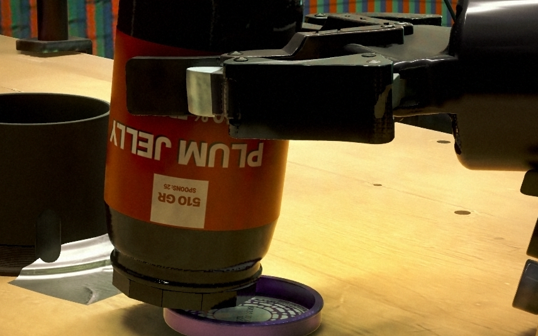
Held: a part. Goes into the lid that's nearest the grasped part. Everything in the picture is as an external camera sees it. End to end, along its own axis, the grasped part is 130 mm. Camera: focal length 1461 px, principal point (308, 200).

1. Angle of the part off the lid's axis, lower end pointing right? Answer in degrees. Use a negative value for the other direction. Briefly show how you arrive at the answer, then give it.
Lower end at (184, 285)
50 mm back along its center line: (196, 168)
If it were straight, that would be at (185, 166)
The difference has a component of 10.6 px right
At about 2.5 px/mm, that's 10.6 / 2.5 = 4.2 mm
Its upper end leans asin(4.2 / 50) = 5° that way, so its lower end points left
Answer: -5
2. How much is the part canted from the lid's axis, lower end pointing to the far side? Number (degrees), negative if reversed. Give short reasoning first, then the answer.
Lower end at (184, 285)
50 mm back along its center line: (196, 168)
If it were straight, that would be at (185, 166)
The difference has a component of 0.7 px to the near side
At about 0.59 px/mm, that's 0.7 / 0.59 = 1.2 mm
Its upper end leans asin(1.2 / 50) = 1° that way, so its lower end points to the far side
Answer: 1
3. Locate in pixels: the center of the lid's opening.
(243, 298)
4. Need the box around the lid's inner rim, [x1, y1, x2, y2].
[170, 276, 315, 322]
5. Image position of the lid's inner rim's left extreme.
(170, 297)
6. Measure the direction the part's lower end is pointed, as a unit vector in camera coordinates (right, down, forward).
[-0.12, 0.96, 0.27]
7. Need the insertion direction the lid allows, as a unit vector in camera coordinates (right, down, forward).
[-0.03, 0.97, 0.26]
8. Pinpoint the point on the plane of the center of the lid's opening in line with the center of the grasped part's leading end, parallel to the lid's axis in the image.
(184, 298)
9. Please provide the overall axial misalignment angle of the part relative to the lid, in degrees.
5 deg
